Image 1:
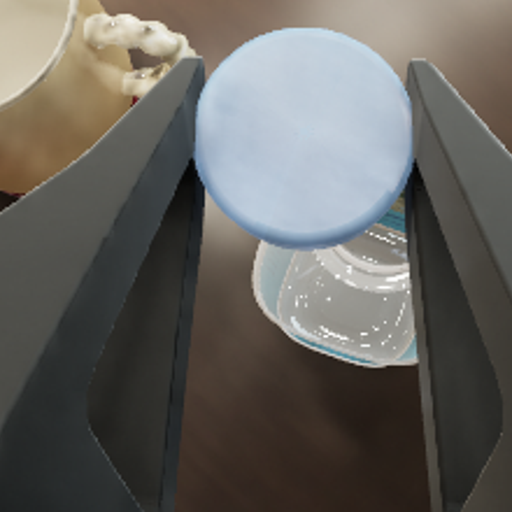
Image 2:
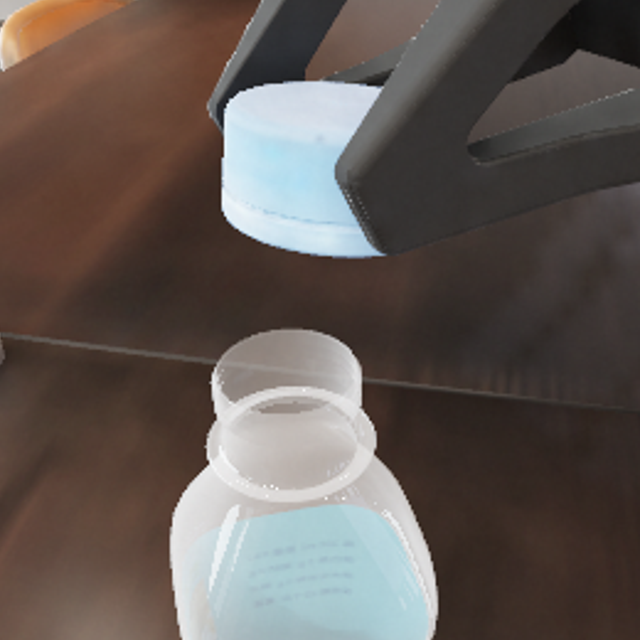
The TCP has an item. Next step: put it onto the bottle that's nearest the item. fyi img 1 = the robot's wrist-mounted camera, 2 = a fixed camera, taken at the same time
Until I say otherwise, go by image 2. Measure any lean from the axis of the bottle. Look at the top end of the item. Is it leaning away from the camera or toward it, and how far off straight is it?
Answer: Away from the camera, 4 degrees
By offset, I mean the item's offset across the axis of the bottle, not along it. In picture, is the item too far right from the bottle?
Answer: Yes
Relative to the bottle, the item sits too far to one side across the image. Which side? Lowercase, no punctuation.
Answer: right
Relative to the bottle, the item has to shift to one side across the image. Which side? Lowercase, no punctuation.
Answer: left
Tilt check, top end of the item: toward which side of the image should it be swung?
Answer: Left
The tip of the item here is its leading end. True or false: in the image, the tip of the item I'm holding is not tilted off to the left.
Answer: False
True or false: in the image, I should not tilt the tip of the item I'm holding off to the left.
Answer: True
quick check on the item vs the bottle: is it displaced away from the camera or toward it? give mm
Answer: toward the camera, 13.1 mm
